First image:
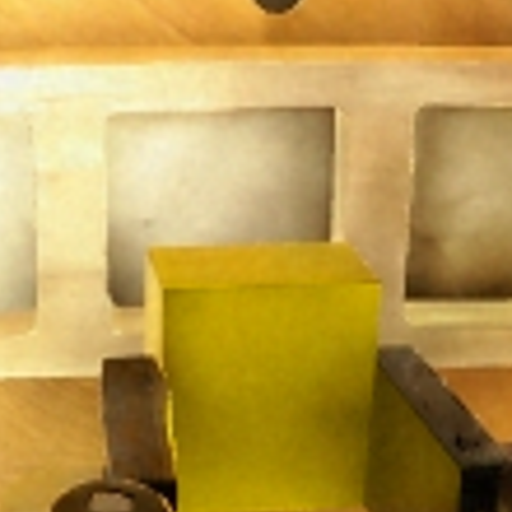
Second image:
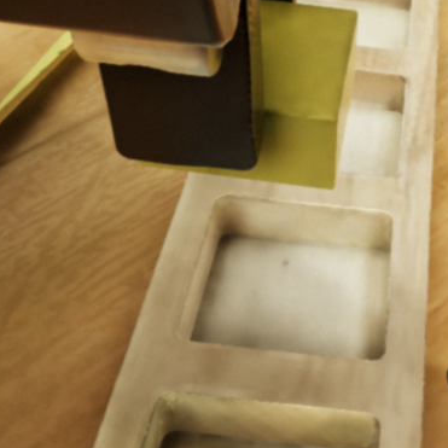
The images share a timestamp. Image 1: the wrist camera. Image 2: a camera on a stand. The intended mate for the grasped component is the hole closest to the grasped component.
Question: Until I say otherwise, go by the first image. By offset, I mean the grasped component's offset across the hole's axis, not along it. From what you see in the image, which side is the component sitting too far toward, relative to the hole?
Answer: The left
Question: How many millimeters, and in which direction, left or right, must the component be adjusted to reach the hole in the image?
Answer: 2.8 mm, right
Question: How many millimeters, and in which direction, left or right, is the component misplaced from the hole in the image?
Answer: 2.8 mm, left
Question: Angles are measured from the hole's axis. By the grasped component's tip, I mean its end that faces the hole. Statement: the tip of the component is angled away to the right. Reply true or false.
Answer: false
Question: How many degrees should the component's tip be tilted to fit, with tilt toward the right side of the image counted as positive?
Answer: 4°
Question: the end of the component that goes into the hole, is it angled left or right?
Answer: left
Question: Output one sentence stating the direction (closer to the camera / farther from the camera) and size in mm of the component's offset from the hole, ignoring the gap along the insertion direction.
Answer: The component is 7.6 mm farther from the camera.
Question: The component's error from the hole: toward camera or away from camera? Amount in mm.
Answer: Away from camera, 7.6 mm.
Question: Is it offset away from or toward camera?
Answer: Away
